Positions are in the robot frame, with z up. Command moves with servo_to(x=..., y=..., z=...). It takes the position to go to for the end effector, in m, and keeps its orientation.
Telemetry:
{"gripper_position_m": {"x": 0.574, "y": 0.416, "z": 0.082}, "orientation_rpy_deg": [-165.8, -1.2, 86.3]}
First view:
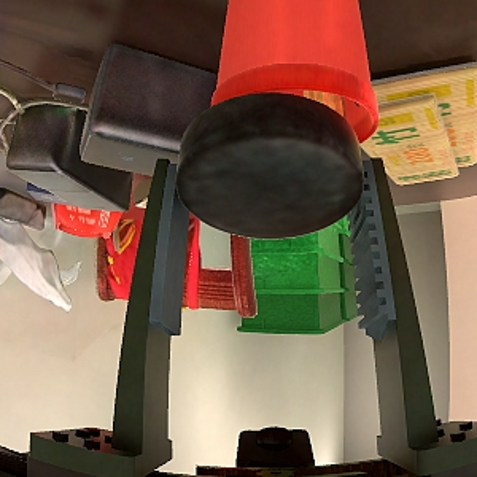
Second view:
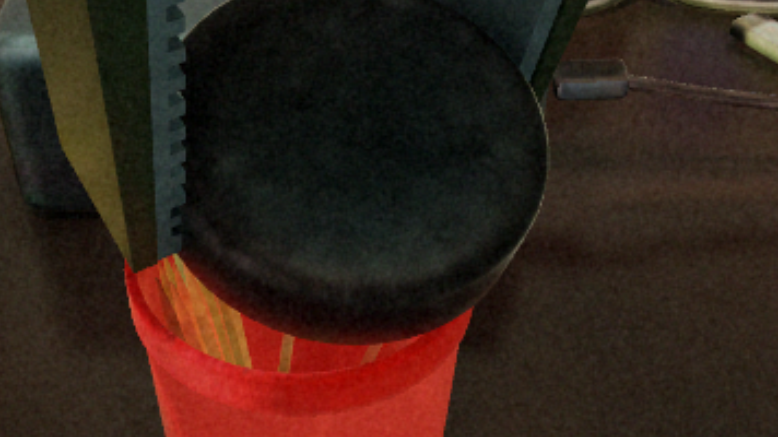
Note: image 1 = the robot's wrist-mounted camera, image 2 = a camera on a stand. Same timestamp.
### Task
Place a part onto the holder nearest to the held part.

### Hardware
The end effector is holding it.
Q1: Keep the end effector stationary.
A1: servo_to(x=0.574, y=0.416, z=0.082)
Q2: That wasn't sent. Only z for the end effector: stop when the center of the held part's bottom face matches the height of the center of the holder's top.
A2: servo_to(x=0.574, y=0.416, z=0.072)
